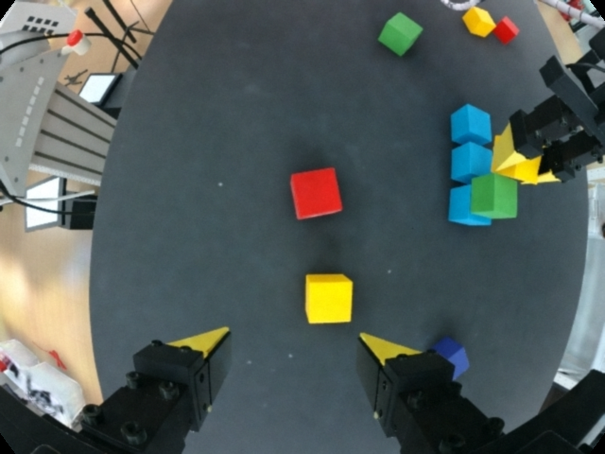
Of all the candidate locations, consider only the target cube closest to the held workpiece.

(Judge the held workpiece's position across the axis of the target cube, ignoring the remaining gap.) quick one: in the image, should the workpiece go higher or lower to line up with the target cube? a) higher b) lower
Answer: a
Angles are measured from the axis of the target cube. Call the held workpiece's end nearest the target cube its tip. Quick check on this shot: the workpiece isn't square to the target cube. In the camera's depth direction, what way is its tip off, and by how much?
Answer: Away from the camera, 10.9°
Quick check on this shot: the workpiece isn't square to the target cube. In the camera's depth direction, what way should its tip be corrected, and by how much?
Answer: Toward the camera, 10.9°
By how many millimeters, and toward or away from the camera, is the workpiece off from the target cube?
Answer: 4.2 mm away from the camera.
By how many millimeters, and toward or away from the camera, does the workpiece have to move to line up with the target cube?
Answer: 4.2 mm toward the camera.
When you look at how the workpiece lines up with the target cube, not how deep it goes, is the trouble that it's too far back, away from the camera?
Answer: Yes
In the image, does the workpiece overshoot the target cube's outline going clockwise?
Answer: No.
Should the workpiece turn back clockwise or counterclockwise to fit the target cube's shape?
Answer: clockwise
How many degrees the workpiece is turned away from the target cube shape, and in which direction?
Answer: 4.9° counterclockwise
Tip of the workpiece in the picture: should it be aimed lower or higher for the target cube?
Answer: lower
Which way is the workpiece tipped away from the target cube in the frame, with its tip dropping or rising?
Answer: rising
